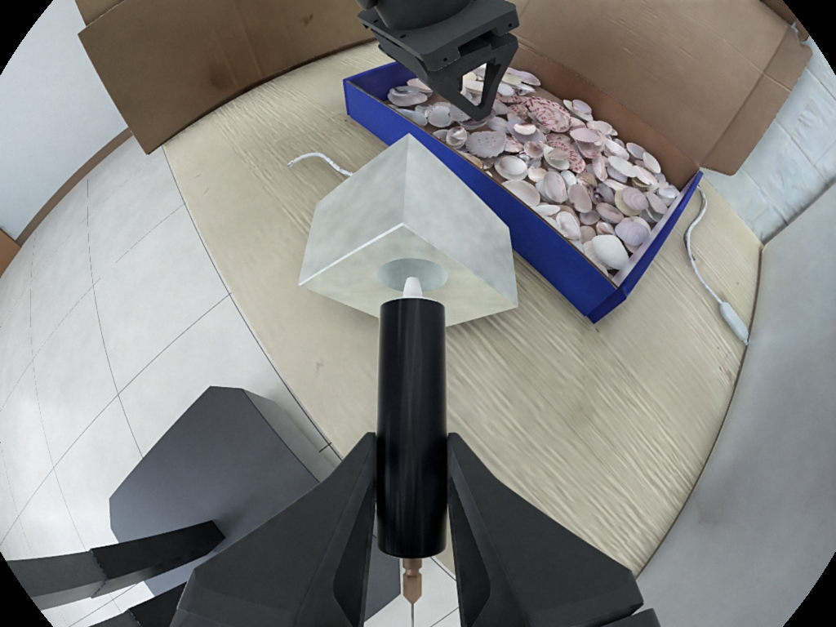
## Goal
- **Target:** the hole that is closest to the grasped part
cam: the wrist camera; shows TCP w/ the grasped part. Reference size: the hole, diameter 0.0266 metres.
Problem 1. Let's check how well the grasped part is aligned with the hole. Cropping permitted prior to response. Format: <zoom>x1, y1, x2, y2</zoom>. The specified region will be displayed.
<zoom>200, 170, 570, 540</zoom>
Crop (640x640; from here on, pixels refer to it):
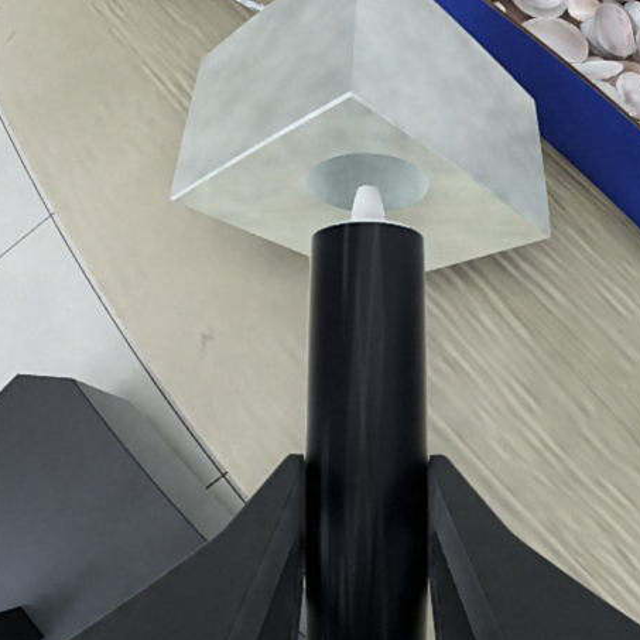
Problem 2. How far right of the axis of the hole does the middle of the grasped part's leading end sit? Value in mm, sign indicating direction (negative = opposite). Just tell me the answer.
0
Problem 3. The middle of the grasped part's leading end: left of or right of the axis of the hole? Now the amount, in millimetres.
0 mm
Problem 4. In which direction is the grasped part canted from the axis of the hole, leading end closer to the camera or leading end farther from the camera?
closer
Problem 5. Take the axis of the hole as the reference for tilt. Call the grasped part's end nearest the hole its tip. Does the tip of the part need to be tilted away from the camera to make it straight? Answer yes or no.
yes
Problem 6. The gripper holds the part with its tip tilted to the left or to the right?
The tip is tilted to the left.
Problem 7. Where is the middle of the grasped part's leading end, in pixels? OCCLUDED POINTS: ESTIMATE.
(367, 189)
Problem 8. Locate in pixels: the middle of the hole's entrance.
(367, 185)
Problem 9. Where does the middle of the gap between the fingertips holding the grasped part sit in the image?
(366, 478)
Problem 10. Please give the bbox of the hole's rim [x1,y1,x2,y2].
[307, 153, 428, 212]
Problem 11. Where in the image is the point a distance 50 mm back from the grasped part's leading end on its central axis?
(366, 426)
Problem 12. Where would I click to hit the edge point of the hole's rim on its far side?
(366, 212)
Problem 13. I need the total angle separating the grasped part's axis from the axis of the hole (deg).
4.4°
